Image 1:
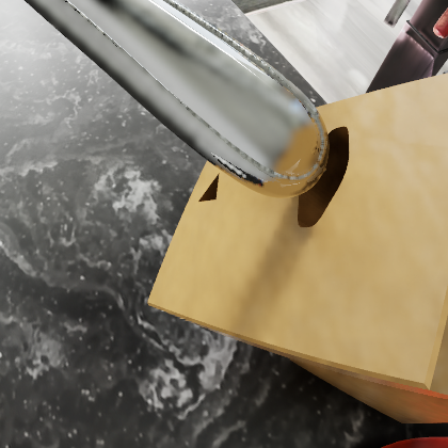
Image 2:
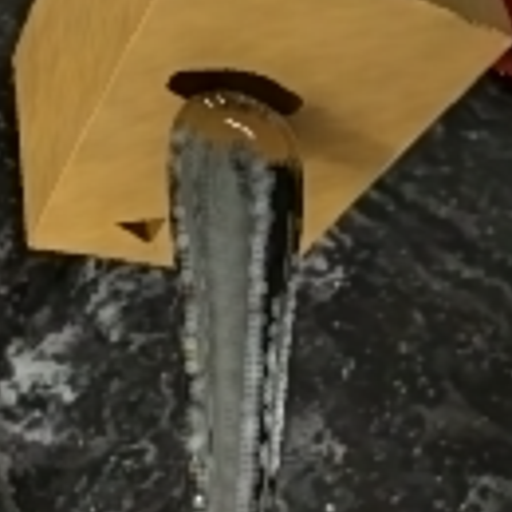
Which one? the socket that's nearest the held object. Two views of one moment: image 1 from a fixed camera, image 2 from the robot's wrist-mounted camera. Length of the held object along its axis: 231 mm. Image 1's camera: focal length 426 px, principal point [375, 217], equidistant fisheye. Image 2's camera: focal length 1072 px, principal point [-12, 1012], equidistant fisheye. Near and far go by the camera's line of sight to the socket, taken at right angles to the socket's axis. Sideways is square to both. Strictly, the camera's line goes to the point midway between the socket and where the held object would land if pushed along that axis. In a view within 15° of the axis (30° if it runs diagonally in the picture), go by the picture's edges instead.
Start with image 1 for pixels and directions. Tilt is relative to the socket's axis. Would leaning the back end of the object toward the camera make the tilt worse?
No
